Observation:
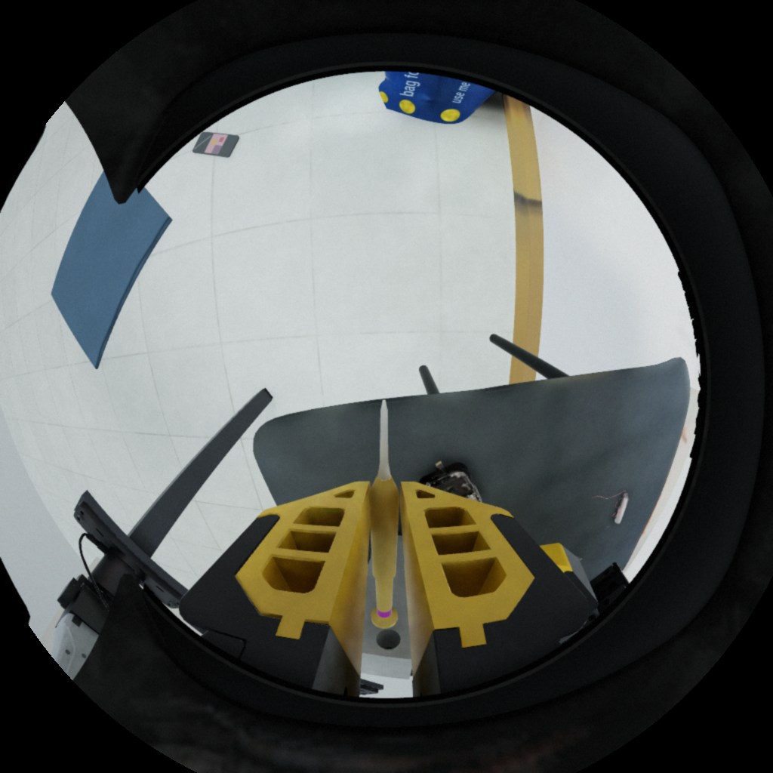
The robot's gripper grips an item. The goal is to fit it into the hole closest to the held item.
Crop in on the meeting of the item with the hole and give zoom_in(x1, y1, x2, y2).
zoom_in(330, 540, 450, 660)
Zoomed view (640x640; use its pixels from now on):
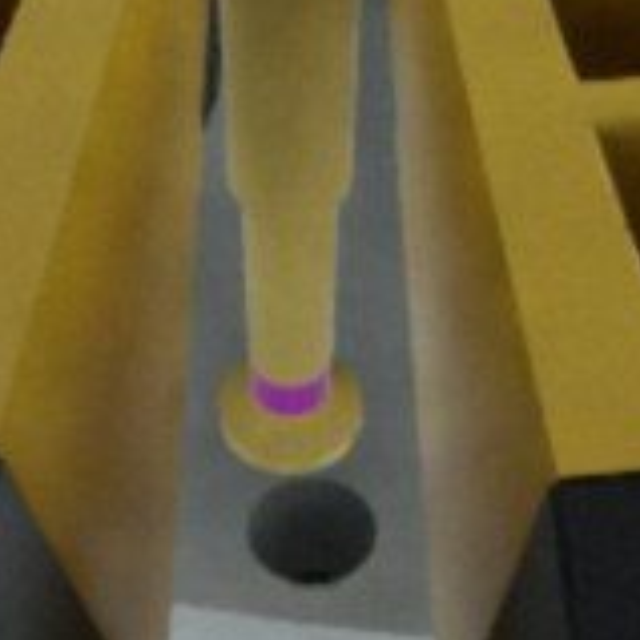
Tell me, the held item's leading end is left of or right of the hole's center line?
Left
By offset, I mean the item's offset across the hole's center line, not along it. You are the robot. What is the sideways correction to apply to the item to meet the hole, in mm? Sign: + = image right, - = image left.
+1.9 mm
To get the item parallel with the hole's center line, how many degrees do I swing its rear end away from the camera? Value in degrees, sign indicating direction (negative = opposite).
+1.0
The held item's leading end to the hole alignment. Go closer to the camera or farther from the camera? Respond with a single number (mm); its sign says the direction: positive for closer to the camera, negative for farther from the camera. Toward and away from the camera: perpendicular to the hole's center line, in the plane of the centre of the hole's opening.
+0.2
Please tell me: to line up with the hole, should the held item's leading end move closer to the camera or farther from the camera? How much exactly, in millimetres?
Closer, 0.2 mm
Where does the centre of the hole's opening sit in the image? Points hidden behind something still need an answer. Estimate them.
(311, 530)
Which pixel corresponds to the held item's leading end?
(290, 418)
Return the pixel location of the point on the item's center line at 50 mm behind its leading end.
(290, 168)
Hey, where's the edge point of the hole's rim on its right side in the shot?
(377, 528)
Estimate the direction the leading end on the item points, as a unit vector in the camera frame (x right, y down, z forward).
[0.00, 0.93, 0.36]
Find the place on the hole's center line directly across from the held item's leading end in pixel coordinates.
(310, 419)
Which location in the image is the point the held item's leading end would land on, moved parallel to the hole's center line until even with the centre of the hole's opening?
(294, 529)
